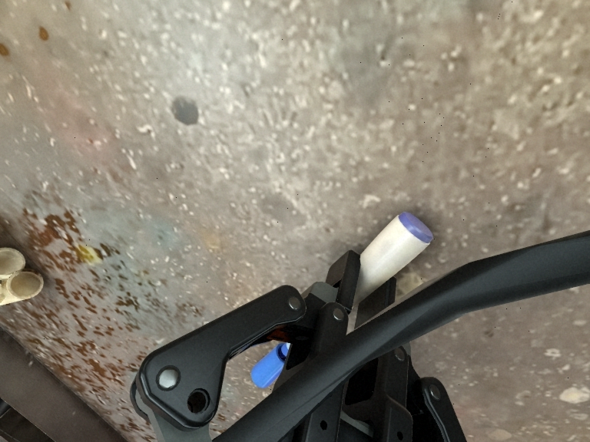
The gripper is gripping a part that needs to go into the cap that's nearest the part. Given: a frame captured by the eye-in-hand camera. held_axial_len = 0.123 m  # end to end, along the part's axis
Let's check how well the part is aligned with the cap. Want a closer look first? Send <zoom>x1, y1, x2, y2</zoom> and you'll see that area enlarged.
<zoom>230, 320, 330, 420</zoom>
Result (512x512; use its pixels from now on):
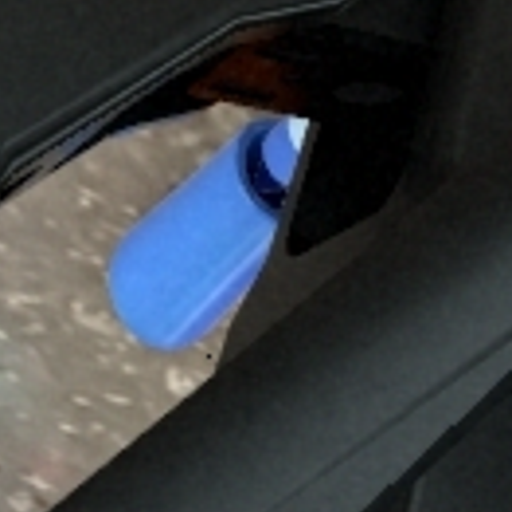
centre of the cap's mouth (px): [282, 169]
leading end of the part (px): [259, 186]
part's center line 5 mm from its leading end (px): [279, 167]
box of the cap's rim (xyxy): [244, 128, 319, 213]
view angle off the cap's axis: 40 deg
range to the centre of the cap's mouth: 21.9 cm
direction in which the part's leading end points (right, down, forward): [-0.54, 0.71, 0.45]
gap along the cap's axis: 3.5 mm
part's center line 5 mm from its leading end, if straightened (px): [278, 168]
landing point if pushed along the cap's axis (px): [246, 199]
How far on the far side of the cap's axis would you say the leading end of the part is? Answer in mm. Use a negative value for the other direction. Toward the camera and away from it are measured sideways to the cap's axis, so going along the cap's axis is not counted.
-7.6
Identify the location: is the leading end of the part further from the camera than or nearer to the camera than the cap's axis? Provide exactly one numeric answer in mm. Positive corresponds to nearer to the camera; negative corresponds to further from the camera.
+7.6
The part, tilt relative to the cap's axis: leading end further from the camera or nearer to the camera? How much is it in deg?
4 deg nearer
